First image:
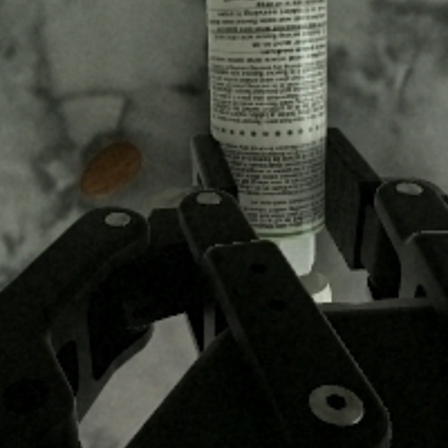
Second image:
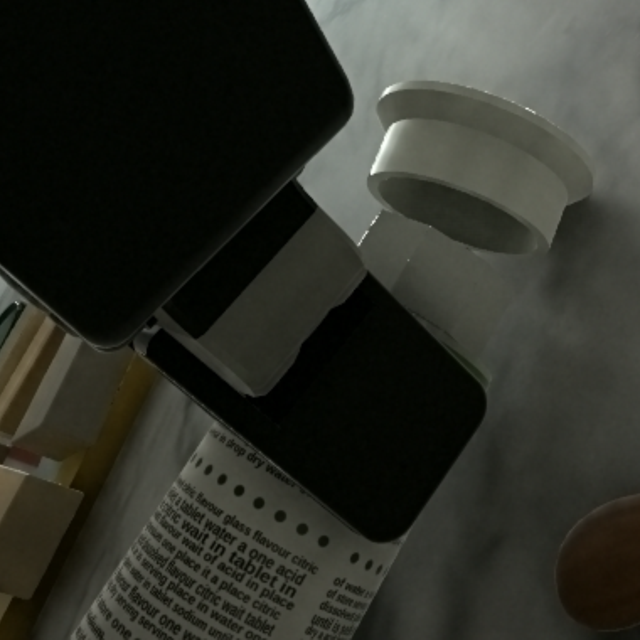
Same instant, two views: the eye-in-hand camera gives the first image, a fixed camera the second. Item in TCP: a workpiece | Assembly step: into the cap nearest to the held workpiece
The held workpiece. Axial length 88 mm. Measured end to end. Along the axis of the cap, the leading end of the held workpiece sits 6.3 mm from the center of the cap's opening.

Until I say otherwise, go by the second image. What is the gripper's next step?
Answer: Swing the workpiece's back end 10° to the right, pivoting on its leading end. Then push it straight in.
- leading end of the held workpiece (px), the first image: (270,261)
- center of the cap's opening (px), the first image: (274,283)
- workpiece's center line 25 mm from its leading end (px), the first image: (268,173)
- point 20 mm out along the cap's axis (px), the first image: (265,211)
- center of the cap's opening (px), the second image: (457,217)
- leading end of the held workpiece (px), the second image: (442,256)
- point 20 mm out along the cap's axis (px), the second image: (406,346)
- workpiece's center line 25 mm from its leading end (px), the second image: (347,412)
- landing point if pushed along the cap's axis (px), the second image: (458,217)
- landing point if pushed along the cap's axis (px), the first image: (273,284)
